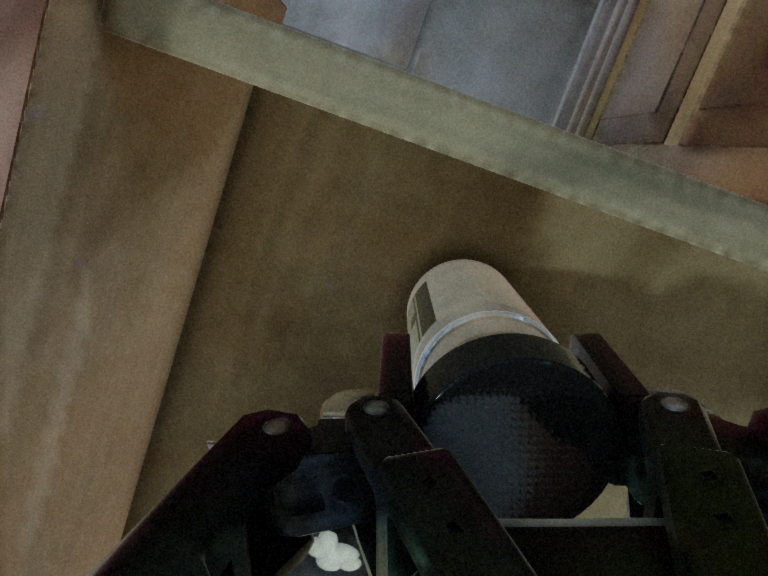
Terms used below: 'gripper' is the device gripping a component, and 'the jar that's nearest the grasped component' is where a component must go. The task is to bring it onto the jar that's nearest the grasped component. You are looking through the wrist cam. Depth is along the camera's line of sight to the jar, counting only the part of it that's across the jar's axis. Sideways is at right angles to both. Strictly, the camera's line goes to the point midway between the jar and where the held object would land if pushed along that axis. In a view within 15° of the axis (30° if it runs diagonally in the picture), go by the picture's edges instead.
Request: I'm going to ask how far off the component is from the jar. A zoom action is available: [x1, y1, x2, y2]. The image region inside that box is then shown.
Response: [350, 250, 650, 550]
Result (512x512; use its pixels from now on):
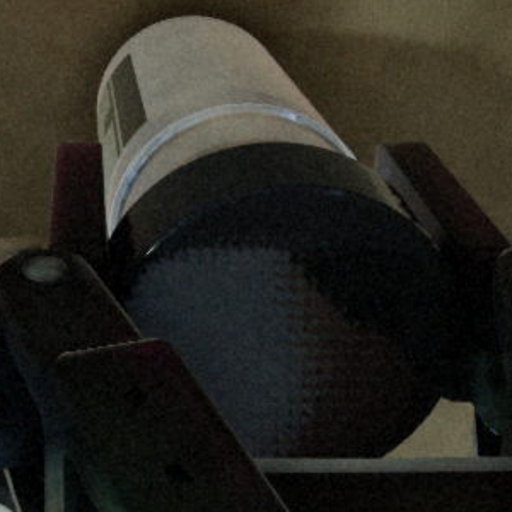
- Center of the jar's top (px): (256, 266)
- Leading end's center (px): (261, 293)
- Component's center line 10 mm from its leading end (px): (278, 338)
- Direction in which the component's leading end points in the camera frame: [-0.03, -0.35, 0.94]
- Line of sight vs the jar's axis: 25°
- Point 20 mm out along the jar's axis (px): (281, 330)
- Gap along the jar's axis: 15 mm
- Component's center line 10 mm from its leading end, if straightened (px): (274, 328)
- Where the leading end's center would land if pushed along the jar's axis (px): (244, 249)
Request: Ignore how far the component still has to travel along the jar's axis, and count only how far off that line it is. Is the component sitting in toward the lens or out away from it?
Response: in
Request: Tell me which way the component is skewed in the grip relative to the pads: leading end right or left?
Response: Left
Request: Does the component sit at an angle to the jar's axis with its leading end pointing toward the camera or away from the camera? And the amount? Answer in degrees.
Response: Toward, 8°
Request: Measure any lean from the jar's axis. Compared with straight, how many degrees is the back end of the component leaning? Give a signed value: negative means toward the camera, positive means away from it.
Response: +8°
